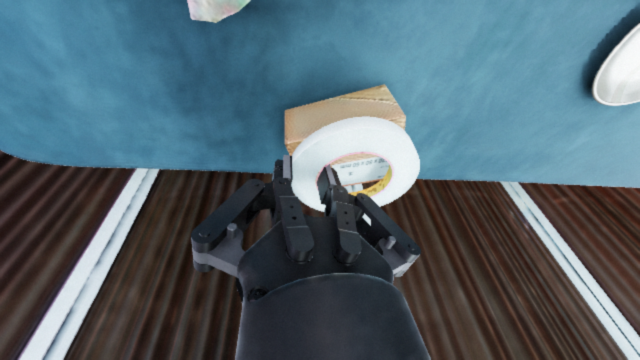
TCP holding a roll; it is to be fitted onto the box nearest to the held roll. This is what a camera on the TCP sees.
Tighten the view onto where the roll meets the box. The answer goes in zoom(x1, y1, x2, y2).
zoom(180, 0, 450, 270)
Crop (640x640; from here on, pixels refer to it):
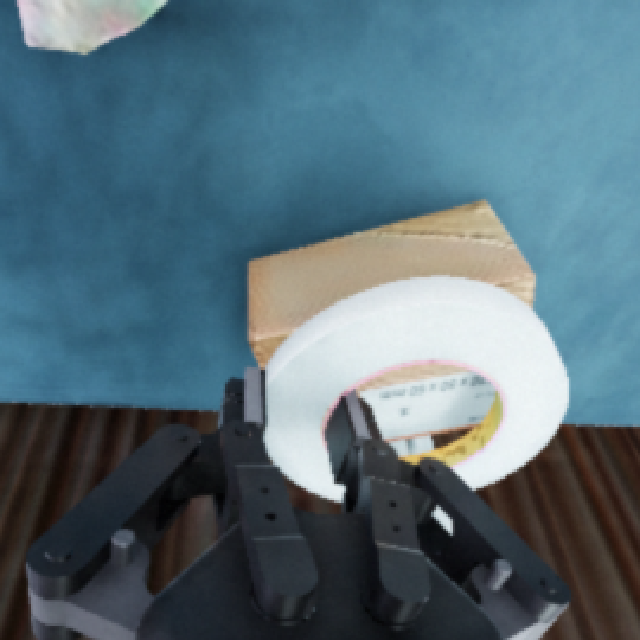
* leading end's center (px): (407, 404)
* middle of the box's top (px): (399, 384)
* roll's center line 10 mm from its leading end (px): (410, 424)
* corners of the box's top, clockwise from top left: (244, 339), (538, 275), (523, 420), (301, 461)
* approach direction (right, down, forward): [-0.06, -0.77, 0.63]
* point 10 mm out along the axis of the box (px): (403, 401)
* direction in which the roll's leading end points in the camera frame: [-0.04, -0.79, 0.61]
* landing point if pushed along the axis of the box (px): (401, 374)
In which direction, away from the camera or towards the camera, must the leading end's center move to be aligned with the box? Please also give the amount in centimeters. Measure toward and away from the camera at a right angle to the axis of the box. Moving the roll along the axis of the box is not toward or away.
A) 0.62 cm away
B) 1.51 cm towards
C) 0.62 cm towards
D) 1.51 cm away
A
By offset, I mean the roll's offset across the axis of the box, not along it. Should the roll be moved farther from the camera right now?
Yes
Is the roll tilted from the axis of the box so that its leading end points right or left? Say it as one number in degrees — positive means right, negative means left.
2
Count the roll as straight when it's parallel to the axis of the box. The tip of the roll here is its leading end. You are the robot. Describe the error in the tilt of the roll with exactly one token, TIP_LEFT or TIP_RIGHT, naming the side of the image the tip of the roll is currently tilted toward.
TIP_RIGHT
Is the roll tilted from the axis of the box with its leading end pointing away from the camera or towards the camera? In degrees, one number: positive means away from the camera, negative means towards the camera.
-2
